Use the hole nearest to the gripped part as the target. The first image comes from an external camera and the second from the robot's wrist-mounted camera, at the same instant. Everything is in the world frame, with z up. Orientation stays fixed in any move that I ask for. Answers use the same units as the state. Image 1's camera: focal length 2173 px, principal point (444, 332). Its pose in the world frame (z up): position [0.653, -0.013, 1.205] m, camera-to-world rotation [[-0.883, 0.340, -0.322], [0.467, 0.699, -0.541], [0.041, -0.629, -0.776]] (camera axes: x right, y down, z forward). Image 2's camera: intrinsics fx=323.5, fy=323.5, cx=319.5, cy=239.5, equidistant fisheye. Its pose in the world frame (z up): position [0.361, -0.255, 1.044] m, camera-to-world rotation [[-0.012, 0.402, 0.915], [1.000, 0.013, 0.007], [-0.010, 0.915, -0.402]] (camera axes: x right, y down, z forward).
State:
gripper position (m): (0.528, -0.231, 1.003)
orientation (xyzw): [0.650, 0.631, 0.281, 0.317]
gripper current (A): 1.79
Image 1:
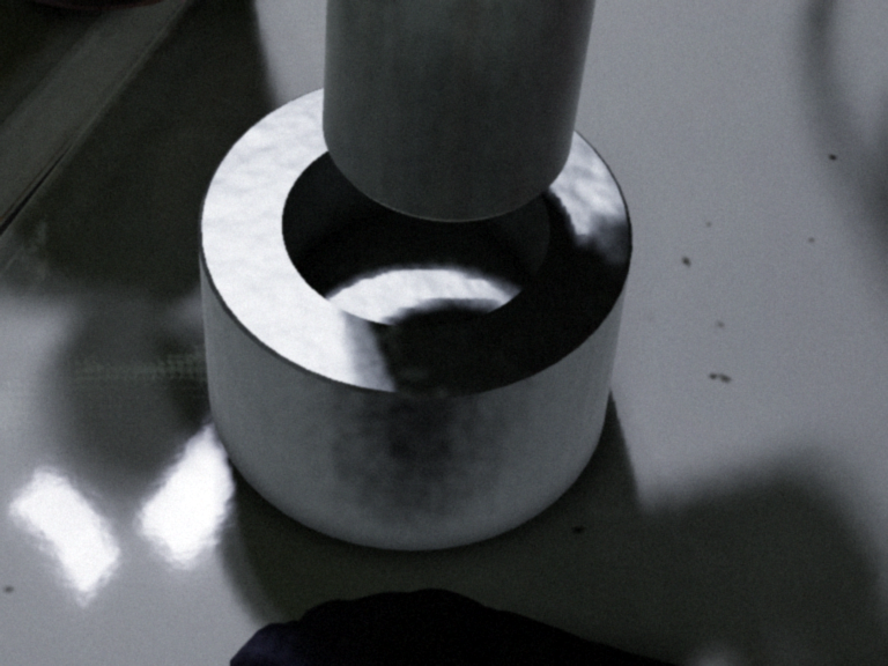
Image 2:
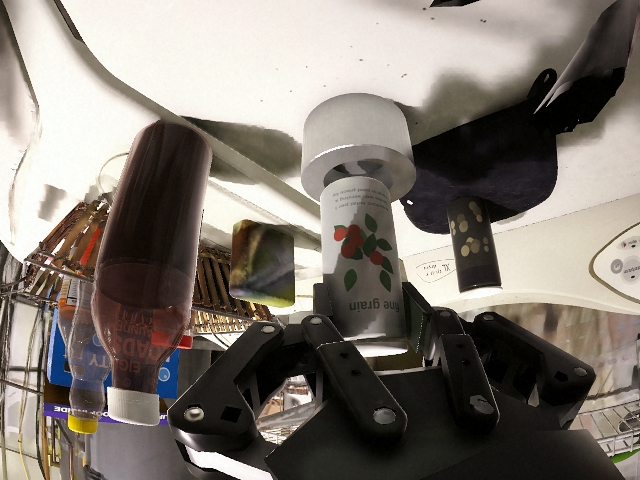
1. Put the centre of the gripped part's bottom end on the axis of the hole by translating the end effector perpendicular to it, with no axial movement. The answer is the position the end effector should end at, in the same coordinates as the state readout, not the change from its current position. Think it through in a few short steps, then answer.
Now at (0.528, -0.231, 1.003)
Move by (0.008, 0.004, 0.000)
x: 0.528 + 0.008 = 0.536
y: -0.231 + 0.004 = -0.227
z: 1.003 + 0.000 = 1.003
Answer: (0.536, -0.227, 1.003)
